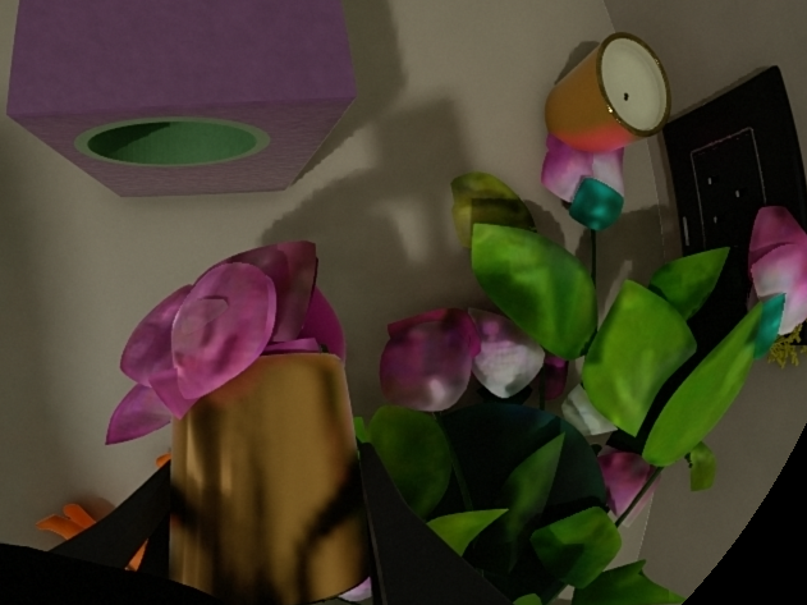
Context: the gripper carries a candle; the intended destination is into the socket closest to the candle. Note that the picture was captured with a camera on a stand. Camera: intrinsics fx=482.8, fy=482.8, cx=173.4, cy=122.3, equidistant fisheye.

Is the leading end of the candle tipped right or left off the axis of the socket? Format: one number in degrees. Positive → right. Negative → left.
-2
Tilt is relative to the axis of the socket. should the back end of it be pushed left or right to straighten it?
left
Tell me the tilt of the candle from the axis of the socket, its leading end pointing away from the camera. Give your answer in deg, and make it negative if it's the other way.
20
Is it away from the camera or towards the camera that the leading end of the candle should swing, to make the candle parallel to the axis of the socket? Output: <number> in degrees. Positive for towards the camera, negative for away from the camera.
20
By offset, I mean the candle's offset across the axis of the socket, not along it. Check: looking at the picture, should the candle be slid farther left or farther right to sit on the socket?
Farther left
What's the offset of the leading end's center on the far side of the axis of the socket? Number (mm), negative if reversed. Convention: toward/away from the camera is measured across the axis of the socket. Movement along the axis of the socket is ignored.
-4.1
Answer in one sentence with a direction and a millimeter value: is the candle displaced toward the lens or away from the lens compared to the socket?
It is displaced 4.1 mm toward the lens.
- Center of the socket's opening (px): [172, 146]
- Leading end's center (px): [257, 367]
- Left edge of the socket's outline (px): [89, 149]
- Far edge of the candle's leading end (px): [252, 377]
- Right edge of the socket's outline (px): [256, 143]
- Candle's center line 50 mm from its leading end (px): [268, 539]
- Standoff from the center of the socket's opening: 65.4 mm
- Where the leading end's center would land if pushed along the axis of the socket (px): [248, 140]
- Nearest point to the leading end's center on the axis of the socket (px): [176, 367]
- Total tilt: 20 degrees
